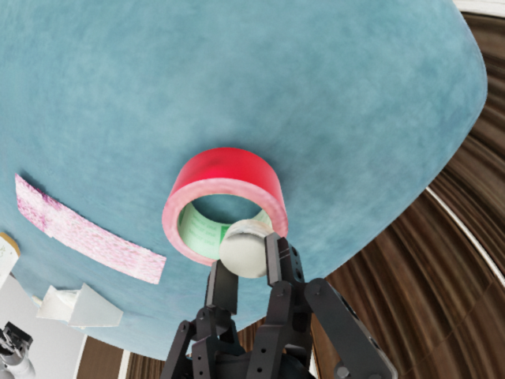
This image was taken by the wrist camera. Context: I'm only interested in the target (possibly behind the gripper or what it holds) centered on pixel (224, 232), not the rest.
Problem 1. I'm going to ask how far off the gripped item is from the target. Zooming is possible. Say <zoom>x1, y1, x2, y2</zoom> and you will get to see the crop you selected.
<zoom>120, 70, 380, 330</zoom>
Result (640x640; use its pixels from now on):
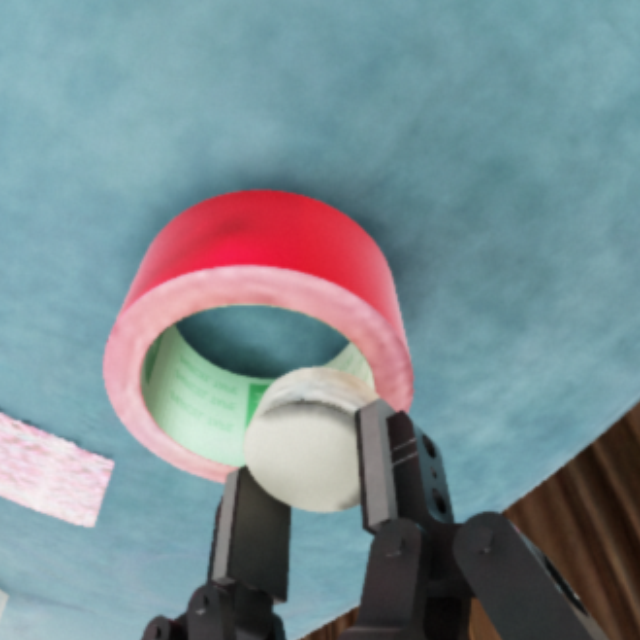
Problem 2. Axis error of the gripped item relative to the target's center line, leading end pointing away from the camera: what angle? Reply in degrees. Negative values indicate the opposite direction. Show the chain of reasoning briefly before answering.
If it were straight, the gripped item would be seen about 49° from end-on
It's seen about 37° from end-on
Its back end leans 49 - 37 = 12° closer to the camera, so its leading end points farther from the camera
Final answer: 12
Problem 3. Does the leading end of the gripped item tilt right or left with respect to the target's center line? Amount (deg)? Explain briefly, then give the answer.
Leading end at [324, 424]
10 mm back along its center line: [318, 444]
If it were straight, that would be at [325, 450]
The difference has a component of 7.3 px left
At about 3.47 px/mm, that's 7.3 / 3.47 = 2.1 mm
Its back end leans asin(2.1 / 10) = 12° that way, so its leading end points right
Final answer: Right, 12°
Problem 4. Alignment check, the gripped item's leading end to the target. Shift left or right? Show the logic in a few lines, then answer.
Leading end at [324, 424], target at [256, 400]
Gap along the axis ≈ 10.1 mm
Pushed straight in, it lands at [323, 399]
Its miss has a component of 67.2 px right
Scale that way ≈ 3.17 px/mm
Offset = 67.2 / 3.17 = 21.2 mm
Final answer: Left
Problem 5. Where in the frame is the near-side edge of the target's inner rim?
[253, 303]
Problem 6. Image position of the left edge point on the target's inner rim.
[140, 394]
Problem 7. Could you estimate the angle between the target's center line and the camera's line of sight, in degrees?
47°
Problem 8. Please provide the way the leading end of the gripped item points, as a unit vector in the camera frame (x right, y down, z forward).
[0.17, -0.37, 0.91]
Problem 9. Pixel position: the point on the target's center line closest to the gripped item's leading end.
[254, 424]
